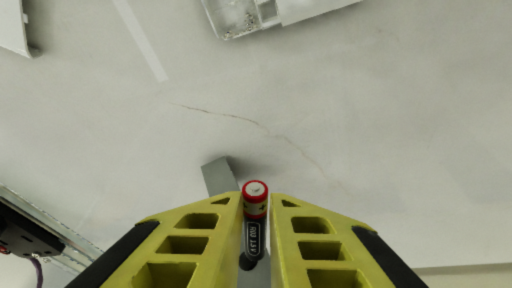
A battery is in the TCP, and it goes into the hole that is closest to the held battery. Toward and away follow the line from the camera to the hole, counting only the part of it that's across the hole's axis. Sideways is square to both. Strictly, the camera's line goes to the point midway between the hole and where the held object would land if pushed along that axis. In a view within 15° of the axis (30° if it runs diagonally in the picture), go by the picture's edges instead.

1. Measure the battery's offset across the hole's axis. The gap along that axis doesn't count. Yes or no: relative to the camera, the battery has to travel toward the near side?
No
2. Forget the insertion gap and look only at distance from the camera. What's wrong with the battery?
Too close to the camera.
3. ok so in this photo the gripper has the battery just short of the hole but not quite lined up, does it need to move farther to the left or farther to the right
farther to the left
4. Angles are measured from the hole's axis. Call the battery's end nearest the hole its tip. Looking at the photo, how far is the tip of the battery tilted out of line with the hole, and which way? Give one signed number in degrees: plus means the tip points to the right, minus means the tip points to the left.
-15°
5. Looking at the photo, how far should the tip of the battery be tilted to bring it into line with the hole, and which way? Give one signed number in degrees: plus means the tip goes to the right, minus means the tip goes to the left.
15°
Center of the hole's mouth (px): (248, 260)
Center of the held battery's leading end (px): (255, 251)
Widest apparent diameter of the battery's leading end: 21 px
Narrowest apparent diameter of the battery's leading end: 20 px
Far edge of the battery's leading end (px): (250, 243)
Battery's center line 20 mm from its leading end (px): (255, 226)
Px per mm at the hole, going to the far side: 1.7
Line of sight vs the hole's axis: 28 deg
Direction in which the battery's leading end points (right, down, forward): [0.00, 0.81, 0.58]
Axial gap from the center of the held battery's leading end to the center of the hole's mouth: 15.8 mm
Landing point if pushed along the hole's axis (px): (262, 265)
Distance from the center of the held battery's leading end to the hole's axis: 8.9 mm
